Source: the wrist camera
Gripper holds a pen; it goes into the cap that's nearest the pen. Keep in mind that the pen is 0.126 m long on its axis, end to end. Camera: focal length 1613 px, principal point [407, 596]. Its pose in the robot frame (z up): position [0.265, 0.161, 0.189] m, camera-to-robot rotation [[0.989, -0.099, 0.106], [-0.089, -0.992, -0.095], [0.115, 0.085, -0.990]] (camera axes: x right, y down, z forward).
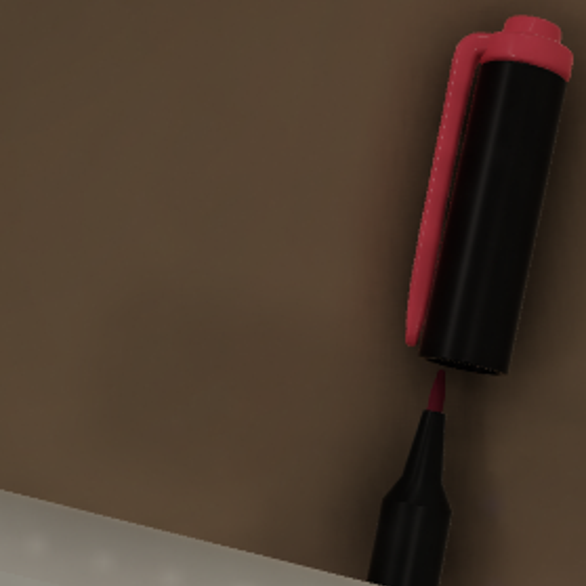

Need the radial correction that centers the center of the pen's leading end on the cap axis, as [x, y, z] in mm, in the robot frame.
[1.9, -0.6, 1.9]

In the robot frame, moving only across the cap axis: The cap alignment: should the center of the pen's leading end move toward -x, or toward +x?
+x

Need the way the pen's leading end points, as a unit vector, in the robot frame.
[0.27, 0.96, -0.01]

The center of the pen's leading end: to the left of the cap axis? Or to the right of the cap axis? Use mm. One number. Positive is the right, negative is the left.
-2

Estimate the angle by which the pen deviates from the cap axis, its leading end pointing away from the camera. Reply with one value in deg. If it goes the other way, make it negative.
0.4

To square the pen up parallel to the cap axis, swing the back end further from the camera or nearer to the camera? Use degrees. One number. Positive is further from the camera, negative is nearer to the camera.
0.4

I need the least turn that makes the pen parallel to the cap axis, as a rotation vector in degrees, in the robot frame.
[1, 0, -1]

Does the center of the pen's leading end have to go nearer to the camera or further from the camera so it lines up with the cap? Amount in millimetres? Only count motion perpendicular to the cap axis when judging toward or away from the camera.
Can't tell exactly from this view: somewhere between 6 mm nearer and 6 mm further. A closer look or another angle would help.
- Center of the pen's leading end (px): [442, 369]
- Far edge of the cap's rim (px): [461, 369]
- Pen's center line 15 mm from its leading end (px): [418, 498]
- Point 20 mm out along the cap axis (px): [426, 539]
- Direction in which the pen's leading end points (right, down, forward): [0.18, -0.98, -0.05]
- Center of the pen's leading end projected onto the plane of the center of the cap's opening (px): [443, 363]
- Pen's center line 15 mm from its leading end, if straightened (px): [415, 497]
